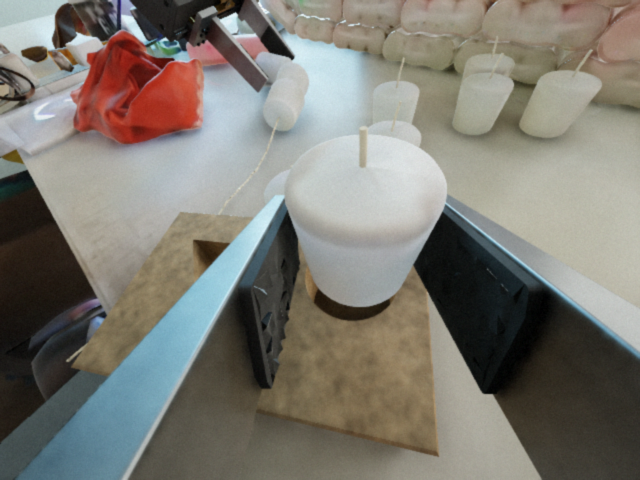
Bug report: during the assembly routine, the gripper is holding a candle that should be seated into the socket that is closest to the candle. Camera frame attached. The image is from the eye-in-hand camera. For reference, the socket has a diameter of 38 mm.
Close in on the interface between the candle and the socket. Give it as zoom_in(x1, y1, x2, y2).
zoom_in(120, 30, 470, 380)
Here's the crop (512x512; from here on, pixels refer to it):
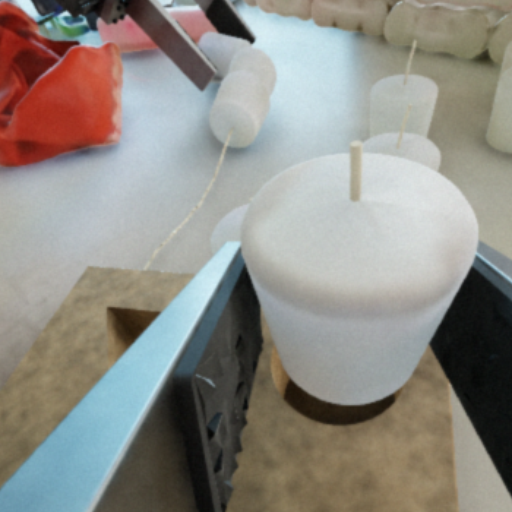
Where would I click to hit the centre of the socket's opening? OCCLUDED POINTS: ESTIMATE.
[337, 357]
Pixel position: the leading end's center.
[346, 342]
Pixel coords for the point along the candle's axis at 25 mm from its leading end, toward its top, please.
[350, 272]
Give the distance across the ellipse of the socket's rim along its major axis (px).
138 px
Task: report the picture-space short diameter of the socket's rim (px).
121 px
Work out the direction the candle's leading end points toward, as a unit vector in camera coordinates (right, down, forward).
[0.08, 0.61, 0.79]
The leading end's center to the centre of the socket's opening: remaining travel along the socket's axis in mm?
13.2 mm
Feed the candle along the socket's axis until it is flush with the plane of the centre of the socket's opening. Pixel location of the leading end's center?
[345, 367]
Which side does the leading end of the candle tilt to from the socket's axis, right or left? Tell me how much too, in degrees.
left, 1°
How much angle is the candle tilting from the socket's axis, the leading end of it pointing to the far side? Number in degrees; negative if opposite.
-1
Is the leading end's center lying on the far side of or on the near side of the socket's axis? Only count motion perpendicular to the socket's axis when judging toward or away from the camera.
near side
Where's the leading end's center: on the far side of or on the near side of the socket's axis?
near side
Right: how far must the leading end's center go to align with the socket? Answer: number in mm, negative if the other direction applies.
-2.2
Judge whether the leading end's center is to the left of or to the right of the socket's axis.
right
